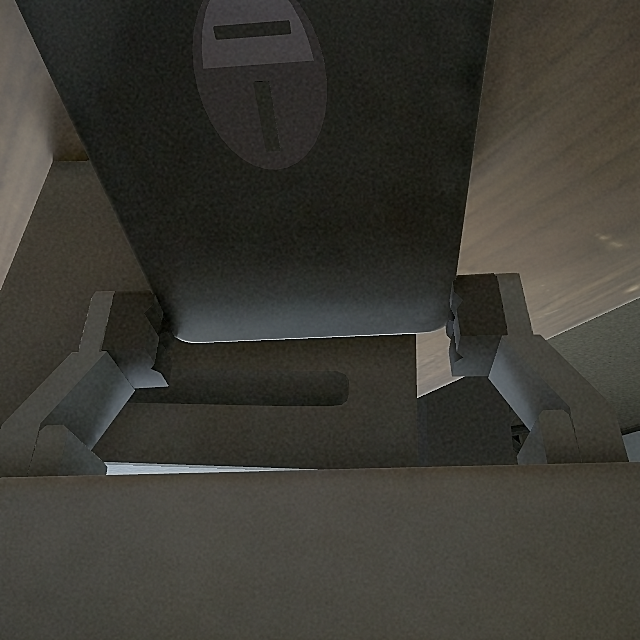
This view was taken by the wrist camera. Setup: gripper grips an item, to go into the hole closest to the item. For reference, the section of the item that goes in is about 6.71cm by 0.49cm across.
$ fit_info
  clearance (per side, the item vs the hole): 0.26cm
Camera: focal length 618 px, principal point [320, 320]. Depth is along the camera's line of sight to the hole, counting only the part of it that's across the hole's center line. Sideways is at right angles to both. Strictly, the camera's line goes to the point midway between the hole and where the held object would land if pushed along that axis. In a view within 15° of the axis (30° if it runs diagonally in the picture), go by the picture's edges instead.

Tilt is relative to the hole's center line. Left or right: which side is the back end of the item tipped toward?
Right

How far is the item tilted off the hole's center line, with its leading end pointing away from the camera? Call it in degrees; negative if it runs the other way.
-4.7

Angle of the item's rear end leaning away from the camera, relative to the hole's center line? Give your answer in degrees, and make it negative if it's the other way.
4.7

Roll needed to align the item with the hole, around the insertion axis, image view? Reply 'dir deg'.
cw 4.0

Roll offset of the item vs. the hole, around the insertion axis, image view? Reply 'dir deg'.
ccw 4.0

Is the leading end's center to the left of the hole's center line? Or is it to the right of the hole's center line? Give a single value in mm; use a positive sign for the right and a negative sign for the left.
28.2

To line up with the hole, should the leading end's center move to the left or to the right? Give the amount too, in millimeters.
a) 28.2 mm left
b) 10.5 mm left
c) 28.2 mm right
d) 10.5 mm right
a
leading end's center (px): [310, 333]
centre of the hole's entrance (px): [209, 386]
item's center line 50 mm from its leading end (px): [283, 172]
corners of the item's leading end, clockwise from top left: [186, 333], [438, 321], [440, 335], [184, 346]
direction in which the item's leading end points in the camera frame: [0.09, 0.60, 0.80]
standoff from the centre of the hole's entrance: 12.0 mm
